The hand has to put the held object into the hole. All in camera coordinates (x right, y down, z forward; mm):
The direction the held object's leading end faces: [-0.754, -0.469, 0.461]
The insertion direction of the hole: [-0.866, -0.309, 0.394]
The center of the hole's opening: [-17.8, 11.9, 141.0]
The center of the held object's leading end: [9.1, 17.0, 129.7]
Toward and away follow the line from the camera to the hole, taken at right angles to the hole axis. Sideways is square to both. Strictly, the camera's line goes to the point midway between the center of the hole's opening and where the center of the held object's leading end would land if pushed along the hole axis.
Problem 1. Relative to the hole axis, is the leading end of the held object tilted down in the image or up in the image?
Up

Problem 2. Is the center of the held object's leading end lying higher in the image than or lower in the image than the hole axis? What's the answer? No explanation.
Higher

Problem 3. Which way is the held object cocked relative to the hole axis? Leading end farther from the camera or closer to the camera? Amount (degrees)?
Farther, 3°
